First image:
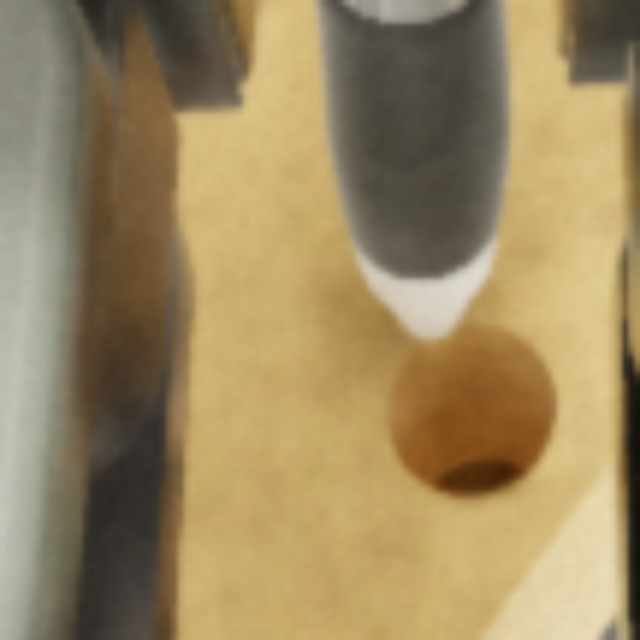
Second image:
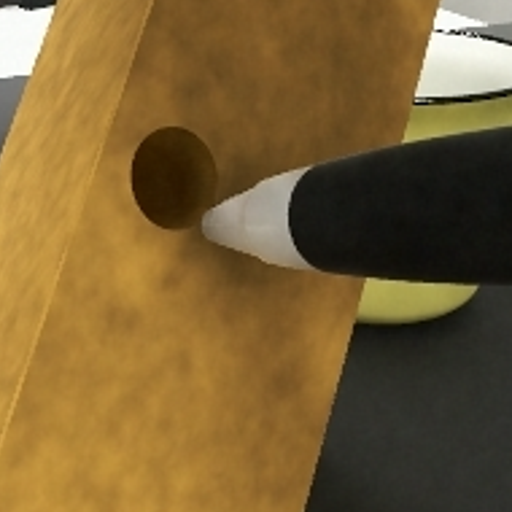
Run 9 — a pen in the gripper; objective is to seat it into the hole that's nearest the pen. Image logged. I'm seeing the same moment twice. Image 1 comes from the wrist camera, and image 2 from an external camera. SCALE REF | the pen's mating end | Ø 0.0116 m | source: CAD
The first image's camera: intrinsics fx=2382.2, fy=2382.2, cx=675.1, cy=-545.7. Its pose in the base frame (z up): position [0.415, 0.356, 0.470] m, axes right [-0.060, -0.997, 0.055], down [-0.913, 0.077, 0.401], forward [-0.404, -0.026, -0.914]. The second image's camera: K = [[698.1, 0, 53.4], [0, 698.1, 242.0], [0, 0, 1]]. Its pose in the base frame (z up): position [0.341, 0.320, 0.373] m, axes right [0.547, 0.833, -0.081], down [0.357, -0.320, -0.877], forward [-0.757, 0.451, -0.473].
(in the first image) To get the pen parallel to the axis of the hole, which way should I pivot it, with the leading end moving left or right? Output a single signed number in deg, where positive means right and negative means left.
2
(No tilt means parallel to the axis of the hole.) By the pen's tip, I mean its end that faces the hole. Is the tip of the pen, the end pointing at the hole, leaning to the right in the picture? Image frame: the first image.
No
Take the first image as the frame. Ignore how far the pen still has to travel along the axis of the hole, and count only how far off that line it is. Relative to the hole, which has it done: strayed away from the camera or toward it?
away
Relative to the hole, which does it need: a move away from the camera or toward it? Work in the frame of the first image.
toward
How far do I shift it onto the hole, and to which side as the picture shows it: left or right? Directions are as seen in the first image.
2.2 mm to the right
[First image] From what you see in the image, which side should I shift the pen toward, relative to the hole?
The right
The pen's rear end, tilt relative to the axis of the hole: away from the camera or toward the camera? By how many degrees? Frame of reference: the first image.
toward, 1°
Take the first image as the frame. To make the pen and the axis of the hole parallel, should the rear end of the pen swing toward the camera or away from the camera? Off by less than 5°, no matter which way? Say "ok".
ok
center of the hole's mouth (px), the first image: [472, 408]
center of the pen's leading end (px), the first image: [431, 314]
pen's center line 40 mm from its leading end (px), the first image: [415, 55]
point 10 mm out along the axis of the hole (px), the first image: [466, 353]
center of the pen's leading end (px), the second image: [213, 225]
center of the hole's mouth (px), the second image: [175, 178]
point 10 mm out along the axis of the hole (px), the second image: [230, 169]
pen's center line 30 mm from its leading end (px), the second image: [438, 210]
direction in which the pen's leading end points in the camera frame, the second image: [-0.39, 0.02, 0.92]
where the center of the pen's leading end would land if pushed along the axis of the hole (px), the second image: [209, 225]
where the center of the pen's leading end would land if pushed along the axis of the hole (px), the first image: [431, 319]
